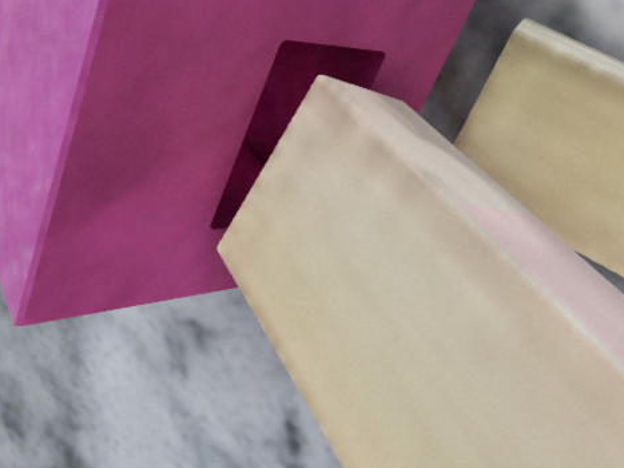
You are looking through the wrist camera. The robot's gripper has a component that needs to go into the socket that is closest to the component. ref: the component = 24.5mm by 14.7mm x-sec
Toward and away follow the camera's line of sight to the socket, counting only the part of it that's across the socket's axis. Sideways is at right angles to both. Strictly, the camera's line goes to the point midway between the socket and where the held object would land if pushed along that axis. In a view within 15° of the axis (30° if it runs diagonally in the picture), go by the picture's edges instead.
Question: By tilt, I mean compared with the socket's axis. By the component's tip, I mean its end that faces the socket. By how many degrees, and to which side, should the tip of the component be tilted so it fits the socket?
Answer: 2° to the left
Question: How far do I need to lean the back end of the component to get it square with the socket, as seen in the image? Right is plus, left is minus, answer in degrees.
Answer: 2°
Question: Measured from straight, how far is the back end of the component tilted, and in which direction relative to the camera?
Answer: 3°, toward the camera
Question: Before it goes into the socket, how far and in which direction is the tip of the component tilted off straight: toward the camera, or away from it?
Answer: 3° away from the camera
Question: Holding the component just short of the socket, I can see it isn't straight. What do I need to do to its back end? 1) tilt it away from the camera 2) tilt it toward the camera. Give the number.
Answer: 1
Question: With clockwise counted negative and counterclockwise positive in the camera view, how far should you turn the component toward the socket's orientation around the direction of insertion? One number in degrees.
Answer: +10°
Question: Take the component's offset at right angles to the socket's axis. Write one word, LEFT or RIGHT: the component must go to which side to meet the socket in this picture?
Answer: RIGHT
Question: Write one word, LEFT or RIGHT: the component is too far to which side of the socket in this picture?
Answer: LEFT
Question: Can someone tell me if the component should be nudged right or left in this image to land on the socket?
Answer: It should be nudged right.
